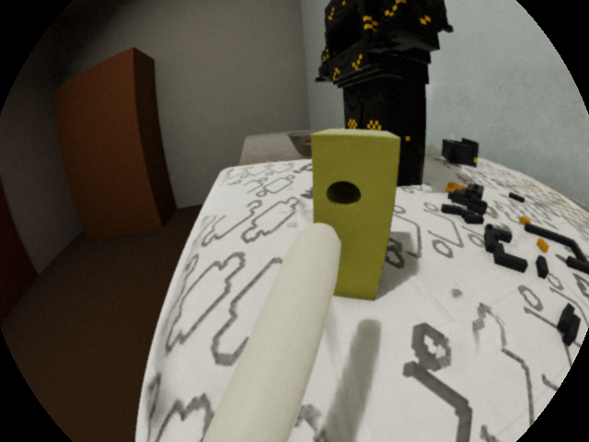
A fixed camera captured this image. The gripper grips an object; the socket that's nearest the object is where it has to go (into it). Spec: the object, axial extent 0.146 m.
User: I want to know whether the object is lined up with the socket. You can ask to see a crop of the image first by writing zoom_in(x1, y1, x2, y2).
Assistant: zoom_in(130, 92, 480, 442)
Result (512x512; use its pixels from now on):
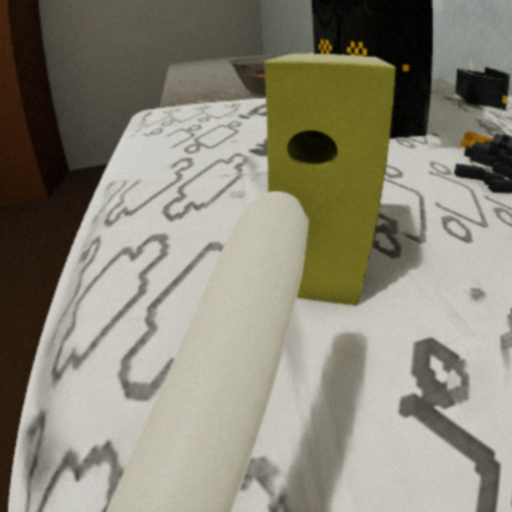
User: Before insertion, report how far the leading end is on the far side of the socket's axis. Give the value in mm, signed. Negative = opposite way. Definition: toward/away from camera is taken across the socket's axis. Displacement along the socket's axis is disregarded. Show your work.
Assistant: Leading end at (280,202), socket at (312,150)
Gap along the axis ≈ 32.6 mm
Pushed straight in, it lands at (304,143)
Its miss has a component of 3.7 px towards the camera
Scale that way ≈ 3.53 px/mm
Offset = 3.7 / 3.53 = 1.0 mm
Answer: -1.0
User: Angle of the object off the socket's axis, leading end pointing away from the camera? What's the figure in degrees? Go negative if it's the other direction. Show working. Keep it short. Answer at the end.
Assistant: Leading end at (280,202)
30 mm back along its center line: (224,371)
If it were straight, that would be at (216,344)
The difference has a component of 27.9 px away from the camera
At about 4.18 px/mm, that's 27.9 / 4.18 = 6.7 mm
Its rear end leans asin(6.7 / 30) = 13° that way, so its leading end points towards the camera
Answer: -13
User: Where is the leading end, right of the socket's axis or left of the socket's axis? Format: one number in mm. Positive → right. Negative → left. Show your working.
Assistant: Leading end at (280,202), socket at (312,150)
Gap along the axis ≈ 32.6 mm
Pushed straight in, it lands at (304,143)
Its miss has a component of 9.3 px left
Scale that way ≈ 3.75 px/mm
Offset = 9.3 / 3.75 = 2.5 mm
Answer: -2.5
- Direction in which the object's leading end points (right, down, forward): [0.29, -0.63, 0.72]
